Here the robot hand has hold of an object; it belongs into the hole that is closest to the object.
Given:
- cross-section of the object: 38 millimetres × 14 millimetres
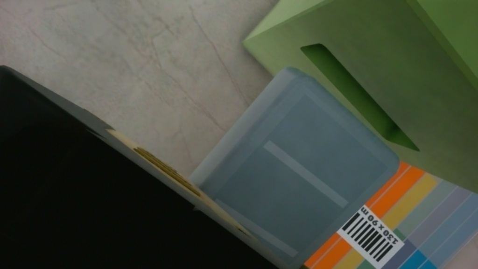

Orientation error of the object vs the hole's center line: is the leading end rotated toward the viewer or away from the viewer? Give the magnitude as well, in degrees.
9 deg toward
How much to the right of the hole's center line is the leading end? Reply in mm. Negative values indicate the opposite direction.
0.4
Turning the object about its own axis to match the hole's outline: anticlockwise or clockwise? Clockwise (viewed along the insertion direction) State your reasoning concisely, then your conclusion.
Across its leading end, its midline runs from (298, 65) to (391, 151)
Matched to the hole, that would run from (296, 65) to (394, 153)
So it's rolled about 5° clockwise
Answer: Anticlockwise
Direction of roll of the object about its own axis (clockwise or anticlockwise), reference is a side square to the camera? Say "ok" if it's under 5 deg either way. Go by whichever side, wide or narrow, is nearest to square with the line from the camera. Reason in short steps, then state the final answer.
Across its leading end, its midline runs from (298, 65) to (391, 151)
Square to the camera, that would run from (294, 66) to (406, 160)
So it's rolled about 30° clockwise
Answer: Clockwise
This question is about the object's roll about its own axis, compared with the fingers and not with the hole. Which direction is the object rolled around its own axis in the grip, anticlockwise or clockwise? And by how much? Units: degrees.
5 deg clockwise
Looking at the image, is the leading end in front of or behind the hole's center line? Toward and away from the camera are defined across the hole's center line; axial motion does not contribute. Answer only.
In front
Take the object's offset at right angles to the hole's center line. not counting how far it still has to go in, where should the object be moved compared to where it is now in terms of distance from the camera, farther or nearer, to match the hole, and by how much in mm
farther, 7.4 mm
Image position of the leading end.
(347, 111)
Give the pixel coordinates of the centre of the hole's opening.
(358, 98)
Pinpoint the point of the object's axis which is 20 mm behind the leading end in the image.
(294, 168)
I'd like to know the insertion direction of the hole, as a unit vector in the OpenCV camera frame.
[0.68, -0.73, -0.04]
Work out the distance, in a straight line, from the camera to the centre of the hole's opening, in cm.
9.5 cm
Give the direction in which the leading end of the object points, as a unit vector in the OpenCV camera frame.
[0.64, -0.74, -0.19]
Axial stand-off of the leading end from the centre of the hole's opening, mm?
6.3 mm
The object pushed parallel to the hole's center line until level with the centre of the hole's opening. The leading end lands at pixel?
(365, 93)
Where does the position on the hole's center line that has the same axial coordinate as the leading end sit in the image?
(342, 115)
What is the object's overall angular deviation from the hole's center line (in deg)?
9
